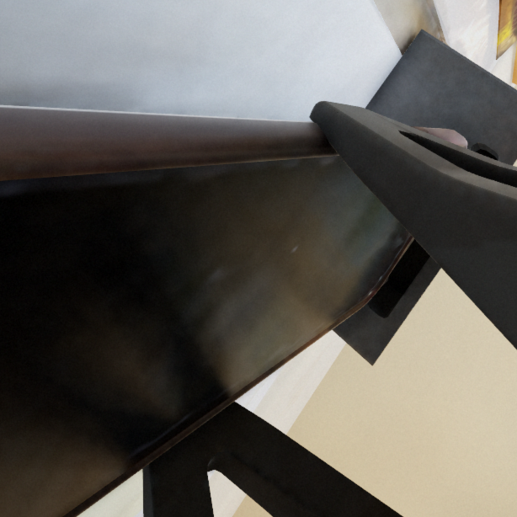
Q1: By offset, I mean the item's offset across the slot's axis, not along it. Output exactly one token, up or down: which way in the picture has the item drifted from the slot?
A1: up
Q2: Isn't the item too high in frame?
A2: Yes
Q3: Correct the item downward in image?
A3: Yes
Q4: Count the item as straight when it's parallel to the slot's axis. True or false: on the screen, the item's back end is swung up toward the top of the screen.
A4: False
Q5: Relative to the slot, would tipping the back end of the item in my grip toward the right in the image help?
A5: Yes
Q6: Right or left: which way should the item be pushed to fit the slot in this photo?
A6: It should be pushed to the right.
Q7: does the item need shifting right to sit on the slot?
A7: yes
